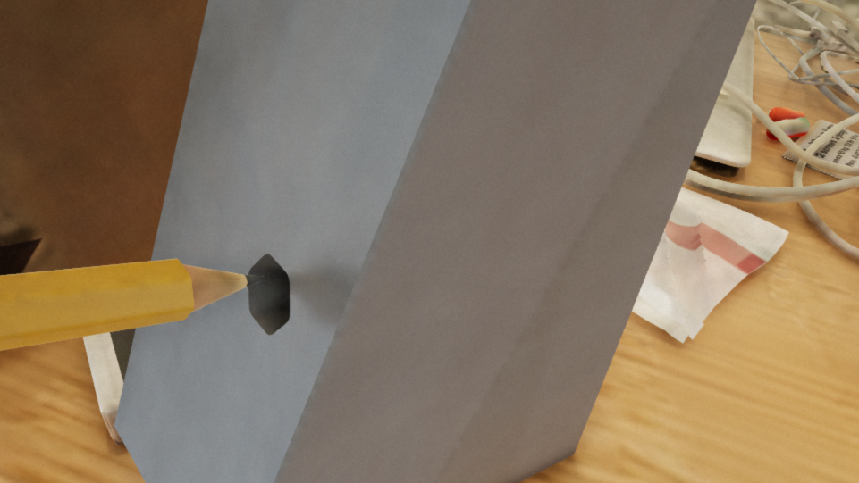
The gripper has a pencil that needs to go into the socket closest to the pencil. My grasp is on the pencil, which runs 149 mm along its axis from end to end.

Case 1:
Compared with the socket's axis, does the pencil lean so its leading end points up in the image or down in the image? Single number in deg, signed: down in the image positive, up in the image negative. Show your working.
Leading end at (264, 278)
20 mm back along its center line: (110, 298)
If it were straight, that would be at (112, 288)
The difference has a component of 9.8 px down in the image
At about 8.38 px/mm, that's 9.8 / 8.38 = 1.2 mm
Its rear end leans asin(1.2 / 20) = 3° that way, so its leading end points up in the image
Final answer: -3
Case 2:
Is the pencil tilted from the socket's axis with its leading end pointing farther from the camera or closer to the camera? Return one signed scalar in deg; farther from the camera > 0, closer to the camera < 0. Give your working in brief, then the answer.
If it were straight, the pencil would be seen about 59° from end-on
It's seen about 61° from end-on
Its rear end leans 61 - 59 = 2° farther from the camera, so its leading end points closer to the camera
Final answer: -2
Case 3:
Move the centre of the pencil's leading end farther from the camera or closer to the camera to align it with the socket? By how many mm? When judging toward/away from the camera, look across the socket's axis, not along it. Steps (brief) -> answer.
Leading end at (264, 278), socket at (268, 294)
Gap along the axis ≈ 1.4 mm
Pushed straight in, it lands at (273, 277)
Its miss has a component of 6.3 px closer to the camera
Scale that way ≈ 3.79 px/mm
Offset = 6.3 / 3.79 = 1.7 mm
Final answer: farther, 1.7 mm
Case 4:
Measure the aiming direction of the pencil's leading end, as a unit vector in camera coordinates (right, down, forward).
[0.66, -0.16, 0.74]
